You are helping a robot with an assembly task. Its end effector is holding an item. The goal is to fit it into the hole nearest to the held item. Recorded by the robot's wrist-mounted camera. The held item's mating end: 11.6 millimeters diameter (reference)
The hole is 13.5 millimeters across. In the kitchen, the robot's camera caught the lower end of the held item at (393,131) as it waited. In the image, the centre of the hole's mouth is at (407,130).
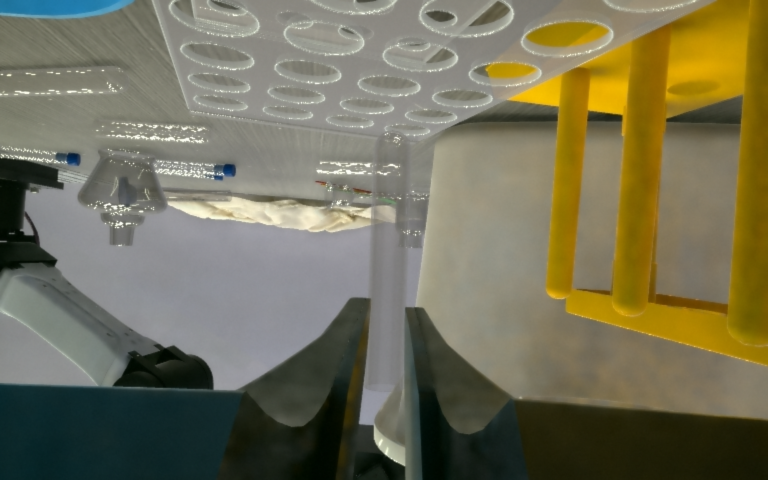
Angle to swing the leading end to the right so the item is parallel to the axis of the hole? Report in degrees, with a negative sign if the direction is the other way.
2
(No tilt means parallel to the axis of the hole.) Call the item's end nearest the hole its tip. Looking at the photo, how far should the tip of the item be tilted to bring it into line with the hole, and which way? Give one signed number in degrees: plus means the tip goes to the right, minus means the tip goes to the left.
2°
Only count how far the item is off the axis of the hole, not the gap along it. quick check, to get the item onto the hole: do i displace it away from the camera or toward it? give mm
away from the camera, 2 mm
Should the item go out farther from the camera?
Yes
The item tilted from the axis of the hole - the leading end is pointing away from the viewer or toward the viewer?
away
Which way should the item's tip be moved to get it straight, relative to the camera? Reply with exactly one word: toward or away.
toward
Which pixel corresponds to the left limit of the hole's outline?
(385,129)
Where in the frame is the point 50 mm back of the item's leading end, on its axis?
(387,292)
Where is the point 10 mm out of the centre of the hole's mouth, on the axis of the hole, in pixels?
(405,161)
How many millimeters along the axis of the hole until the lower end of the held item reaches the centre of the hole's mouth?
1 mm
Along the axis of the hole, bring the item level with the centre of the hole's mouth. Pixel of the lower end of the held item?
(393,128)
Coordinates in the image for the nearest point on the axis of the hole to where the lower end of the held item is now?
(407,133)
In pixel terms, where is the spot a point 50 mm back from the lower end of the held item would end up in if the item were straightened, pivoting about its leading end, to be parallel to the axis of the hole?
(382,291)
